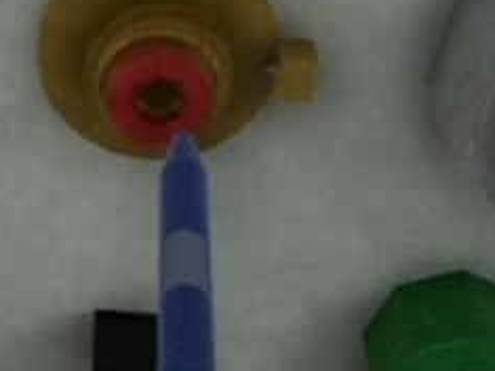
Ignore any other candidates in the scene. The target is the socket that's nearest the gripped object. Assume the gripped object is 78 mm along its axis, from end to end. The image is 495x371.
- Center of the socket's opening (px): [159, 105]
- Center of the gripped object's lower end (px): [182, 139]
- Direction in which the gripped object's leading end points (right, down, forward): [0.06, -0.51, 0.86]
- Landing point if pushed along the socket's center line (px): [181, 114]
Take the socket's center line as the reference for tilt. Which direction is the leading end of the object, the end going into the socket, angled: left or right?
right
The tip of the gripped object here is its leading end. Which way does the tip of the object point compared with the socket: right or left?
Right
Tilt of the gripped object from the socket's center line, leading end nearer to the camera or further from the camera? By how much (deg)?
Nearer, 5°
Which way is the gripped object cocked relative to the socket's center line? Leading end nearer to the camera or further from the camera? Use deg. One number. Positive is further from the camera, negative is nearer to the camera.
-5
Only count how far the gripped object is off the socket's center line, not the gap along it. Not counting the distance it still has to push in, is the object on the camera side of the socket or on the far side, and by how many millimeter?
On the far side, 2.0 mm.
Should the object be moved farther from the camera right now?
No
